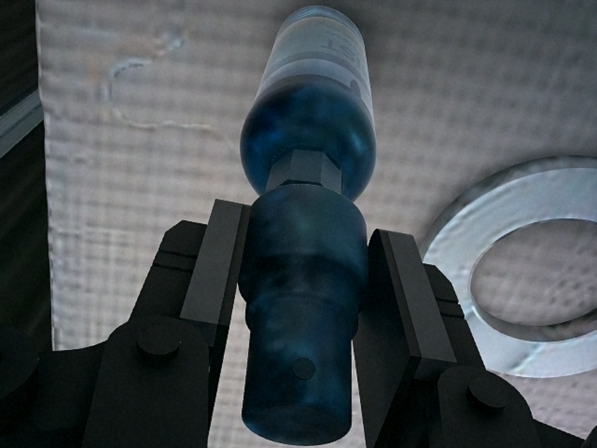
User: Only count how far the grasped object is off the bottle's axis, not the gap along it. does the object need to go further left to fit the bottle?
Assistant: yes
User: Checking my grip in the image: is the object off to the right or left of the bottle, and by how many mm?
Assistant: Right, 1.6 mm
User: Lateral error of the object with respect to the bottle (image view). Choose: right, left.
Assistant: Right
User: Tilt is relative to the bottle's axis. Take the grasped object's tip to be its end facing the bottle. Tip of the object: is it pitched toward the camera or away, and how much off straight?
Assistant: Toward, 15°
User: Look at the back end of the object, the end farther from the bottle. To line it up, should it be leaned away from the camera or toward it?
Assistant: Toward it
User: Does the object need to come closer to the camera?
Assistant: No.
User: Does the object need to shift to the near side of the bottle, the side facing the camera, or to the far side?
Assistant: far
